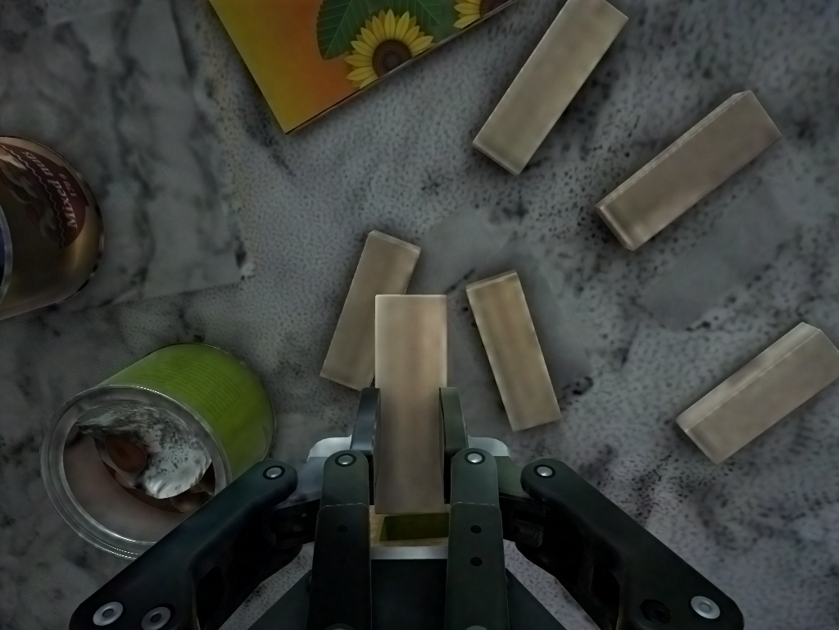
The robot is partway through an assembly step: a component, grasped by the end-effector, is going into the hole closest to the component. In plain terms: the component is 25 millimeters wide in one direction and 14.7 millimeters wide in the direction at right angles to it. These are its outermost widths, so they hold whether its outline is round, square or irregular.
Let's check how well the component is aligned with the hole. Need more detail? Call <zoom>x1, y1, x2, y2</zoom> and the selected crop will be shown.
<zoom>160, 240, 550, 630</zoom>
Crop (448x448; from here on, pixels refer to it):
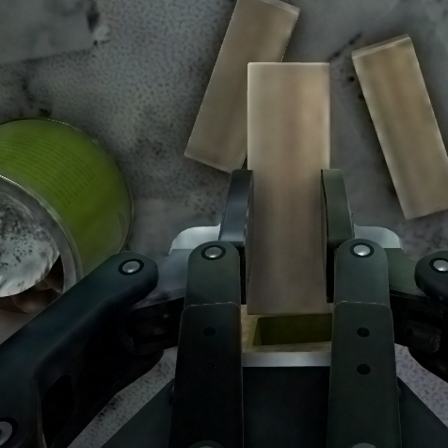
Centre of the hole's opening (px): [293, 329]
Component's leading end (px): [287, 307]
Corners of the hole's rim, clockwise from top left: [258, 317], [332, 312], [331, 341], [251, 346]
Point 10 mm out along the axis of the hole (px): [289, 302]
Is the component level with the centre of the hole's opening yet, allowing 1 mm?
No
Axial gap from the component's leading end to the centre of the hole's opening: 14.7 mm
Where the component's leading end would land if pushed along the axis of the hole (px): [293, 348]
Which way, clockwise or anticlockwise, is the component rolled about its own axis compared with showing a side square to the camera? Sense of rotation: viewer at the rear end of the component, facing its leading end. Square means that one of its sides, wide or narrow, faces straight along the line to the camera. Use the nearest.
Anticlockwise
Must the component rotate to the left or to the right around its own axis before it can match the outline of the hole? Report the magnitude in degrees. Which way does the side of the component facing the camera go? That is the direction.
8° left
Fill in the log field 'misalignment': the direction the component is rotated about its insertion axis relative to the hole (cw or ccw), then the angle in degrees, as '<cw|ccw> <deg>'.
ccw 8
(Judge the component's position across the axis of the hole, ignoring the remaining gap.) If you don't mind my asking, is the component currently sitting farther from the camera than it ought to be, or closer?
closer
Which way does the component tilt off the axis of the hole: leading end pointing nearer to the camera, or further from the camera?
Nearer
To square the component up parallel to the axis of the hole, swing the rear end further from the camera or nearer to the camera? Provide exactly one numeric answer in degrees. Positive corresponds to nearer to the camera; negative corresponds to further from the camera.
14
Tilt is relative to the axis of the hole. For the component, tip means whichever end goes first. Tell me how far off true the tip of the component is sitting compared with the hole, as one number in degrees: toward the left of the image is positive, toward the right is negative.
8°
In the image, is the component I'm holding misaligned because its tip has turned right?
No
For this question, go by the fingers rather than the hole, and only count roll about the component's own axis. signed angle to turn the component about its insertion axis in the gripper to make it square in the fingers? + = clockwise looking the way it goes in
+3°
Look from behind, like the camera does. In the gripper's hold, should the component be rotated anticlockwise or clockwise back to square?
It should be rotated clockwise by 3 degrees.
